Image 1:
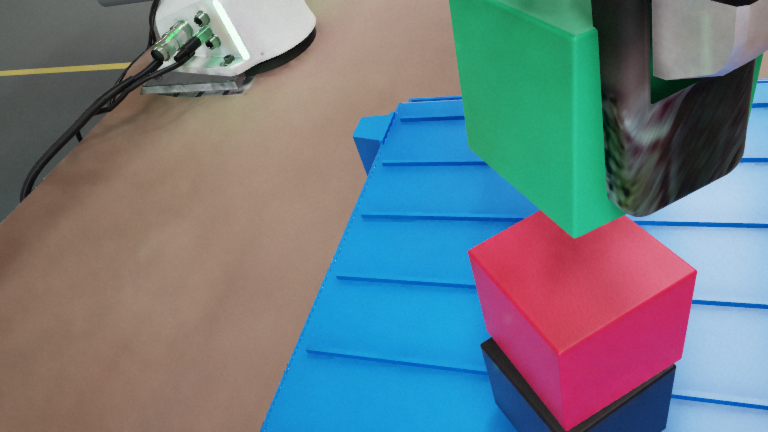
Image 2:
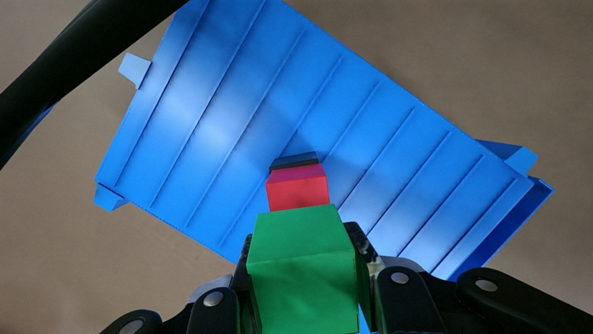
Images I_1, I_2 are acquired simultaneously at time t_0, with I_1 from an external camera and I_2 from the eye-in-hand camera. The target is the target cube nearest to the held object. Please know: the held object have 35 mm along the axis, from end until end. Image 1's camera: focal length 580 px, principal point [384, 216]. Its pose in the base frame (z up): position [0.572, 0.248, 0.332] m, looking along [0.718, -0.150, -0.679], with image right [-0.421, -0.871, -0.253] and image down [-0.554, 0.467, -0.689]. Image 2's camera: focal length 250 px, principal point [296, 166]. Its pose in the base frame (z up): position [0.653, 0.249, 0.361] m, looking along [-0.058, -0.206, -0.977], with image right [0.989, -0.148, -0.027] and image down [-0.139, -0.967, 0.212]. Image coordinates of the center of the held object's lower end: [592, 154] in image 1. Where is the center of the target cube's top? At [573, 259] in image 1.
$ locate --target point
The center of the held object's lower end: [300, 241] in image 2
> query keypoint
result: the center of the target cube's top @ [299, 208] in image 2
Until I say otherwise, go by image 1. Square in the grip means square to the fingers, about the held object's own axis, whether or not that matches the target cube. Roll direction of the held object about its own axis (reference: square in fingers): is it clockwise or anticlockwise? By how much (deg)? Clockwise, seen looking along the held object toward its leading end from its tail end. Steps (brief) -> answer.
Across its leading end, its midline runs from [514, 189] to [665, 121]
Square in the fingers, that would run from [515, 190] to [664, 120]
So it's rolled about 1° clockwise
=> clockwise, 1°
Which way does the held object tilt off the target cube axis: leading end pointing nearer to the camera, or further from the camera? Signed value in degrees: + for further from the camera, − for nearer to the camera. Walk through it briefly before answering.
Leading end at [592, 154]
20 mm back along its center line: [594, 58]
If it were straight, that would be at [591, 64]
The difference has a component of 6.4 px further from the camera
At about 3.22 px/mm, that's 6.4 / 3.22 = 2.0 mm
Its tail end leans asin(2.0 / 20) = 6° that way, so its leading end points nearer to the camera
=> -6
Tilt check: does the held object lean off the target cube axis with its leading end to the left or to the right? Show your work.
Leading end at [592, 154]
20 mm back along its center line: [594, 58]
If it were straight, that would be at [591, 64]
The difference has a component of 3.8 px to the right
At about 6.25 px/mm, that's 3.8 / 6.25 = 0.6 mm
Its tail end leans asin(0.6 / 20) = 2° that way, so its leading end points to the left
=> left
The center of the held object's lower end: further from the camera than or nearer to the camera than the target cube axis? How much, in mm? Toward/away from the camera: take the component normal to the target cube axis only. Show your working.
Image 1: leading end at [592, 154], target cube at [573, 259]
Image 2: leading end at [300, 241], target cube at [299, 208]
Let g be the gap along the axis, d the offset away from image 1's camera, and s the offset to the right in image 1
s ≈ 4.3 mm
In image 1 it looks 20.2 mm out along the axis: 0.64 g + 0.77 d - 0.02 s = 20.2
In image 2 it looks 0.8 mm across the axis (right is positive): 0.89 d - 0.46 s = 0.8
Solving: g = 27.9 mm, d = 3.1 mm
=> further, 3.1 mm
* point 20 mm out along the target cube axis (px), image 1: [570, 196]
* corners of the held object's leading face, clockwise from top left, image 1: [467, 148], [606, 89], [741, 160], [574, 240]
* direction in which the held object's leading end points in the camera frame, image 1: [0.20, 0.76, 0.62]
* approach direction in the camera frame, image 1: [0.25, 0.69, 0.68]
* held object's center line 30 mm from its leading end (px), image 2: [305, 289]
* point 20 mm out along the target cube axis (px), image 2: [299, 224]
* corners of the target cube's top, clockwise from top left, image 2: [264, 183], [326, 175], [334, 233], [274, 240]
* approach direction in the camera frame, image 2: [0.03, -0.21, 0.98]
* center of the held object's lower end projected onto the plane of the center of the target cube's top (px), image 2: [301, 217]
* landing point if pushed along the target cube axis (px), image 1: [593, 248]
